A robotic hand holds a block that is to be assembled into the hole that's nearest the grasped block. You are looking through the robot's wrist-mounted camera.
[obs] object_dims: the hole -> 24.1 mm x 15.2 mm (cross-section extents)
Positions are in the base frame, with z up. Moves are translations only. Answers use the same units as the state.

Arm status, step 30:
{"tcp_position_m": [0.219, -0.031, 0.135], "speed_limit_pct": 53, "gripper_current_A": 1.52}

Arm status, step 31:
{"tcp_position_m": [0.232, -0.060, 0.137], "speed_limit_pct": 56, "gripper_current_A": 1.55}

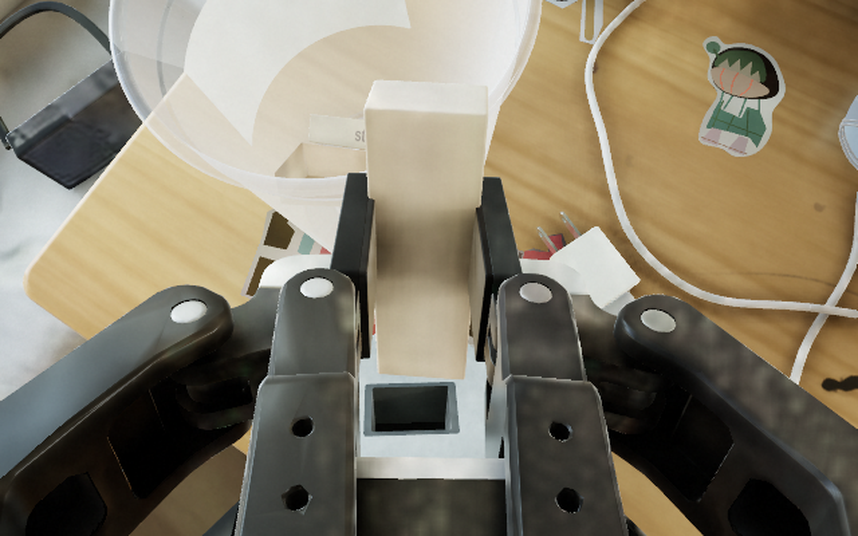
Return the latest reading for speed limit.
56%
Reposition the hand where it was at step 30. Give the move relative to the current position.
[-0.013, 0.029, -0.002]
